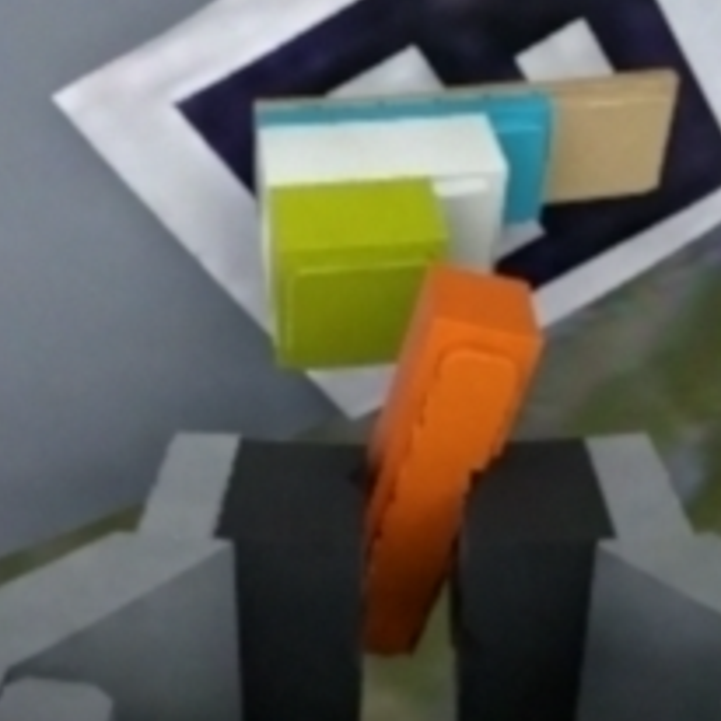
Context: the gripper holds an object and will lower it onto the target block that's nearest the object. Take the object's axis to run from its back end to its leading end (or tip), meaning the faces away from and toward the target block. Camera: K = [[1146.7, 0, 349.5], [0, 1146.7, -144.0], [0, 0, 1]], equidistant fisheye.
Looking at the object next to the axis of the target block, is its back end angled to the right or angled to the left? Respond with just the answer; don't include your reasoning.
left
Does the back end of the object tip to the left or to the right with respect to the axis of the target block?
left
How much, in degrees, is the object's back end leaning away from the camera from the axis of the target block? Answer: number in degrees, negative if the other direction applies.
-19
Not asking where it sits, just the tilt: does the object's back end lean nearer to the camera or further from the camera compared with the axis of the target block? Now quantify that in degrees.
19° nearer
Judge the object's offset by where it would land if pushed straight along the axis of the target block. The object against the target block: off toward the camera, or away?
toward the camera
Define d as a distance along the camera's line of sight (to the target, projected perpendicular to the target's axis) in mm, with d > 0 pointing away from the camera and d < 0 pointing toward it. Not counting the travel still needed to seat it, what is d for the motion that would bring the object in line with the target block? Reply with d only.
1.6
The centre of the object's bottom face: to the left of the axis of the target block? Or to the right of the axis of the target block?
right
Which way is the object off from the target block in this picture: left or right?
right
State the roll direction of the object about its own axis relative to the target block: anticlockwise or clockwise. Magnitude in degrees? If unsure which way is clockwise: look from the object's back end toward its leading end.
14° clockwise
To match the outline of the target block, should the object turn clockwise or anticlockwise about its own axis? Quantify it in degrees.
14° anticlockwise
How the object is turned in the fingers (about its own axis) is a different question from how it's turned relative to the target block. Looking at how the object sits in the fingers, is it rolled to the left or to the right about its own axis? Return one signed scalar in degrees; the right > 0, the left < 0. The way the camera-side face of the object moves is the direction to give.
+15
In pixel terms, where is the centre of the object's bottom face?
(421, 437)
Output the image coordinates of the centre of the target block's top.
(364, 320)
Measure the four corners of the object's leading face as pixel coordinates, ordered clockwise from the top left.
(431, 260), (529, 282), (412, 585), (325, 566)
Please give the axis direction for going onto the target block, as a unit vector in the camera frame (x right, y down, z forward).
[-0.13, -0.37, 0.92]
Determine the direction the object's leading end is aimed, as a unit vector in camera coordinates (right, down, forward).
[0.04, -0.08, 1.00]
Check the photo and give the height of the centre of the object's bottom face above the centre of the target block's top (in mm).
16.5
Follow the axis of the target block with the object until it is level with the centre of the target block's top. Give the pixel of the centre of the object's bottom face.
(388, 302)
